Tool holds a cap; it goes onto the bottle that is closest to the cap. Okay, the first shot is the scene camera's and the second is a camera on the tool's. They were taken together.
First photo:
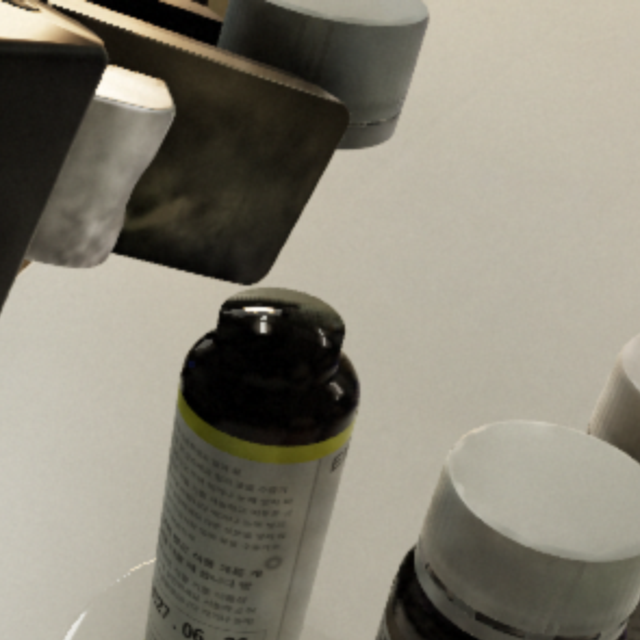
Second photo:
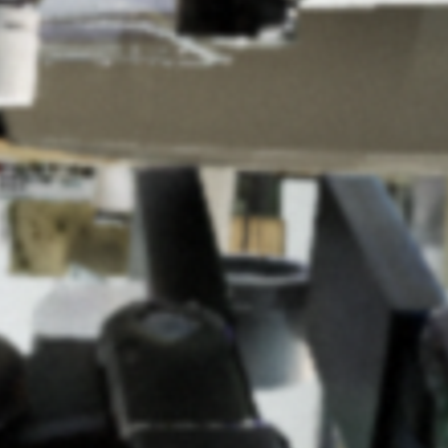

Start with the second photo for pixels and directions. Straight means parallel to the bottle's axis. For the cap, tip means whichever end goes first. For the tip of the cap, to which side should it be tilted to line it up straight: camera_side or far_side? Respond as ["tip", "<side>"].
["tip", "far_side"]
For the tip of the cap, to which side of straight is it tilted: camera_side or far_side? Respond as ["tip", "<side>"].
["tip", "camera_side"]
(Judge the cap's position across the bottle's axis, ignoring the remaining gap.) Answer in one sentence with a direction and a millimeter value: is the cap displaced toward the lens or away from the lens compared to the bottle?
It is displaced 1.8 mm toward the lens.
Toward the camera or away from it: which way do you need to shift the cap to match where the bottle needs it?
Away
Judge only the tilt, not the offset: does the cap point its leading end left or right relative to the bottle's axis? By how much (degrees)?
right, 1°
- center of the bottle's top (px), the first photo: (281, 321)
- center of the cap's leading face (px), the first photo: (299, 111)
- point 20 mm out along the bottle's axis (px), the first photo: (308, 182)
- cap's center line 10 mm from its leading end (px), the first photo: (323, 25)
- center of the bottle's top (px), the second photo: (235, 39)
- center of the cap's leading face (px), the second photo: (239, 266)
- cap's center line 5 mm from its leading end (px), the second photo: (237, 305)
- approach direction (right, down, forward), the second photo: [0.05, -0.99, 0.11]
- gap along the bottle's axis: 28.7 mm
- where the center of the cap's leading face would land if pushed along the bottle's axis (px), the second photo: (249, 38)
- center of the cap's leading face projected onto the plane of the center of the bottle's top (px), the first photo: (261, 318)
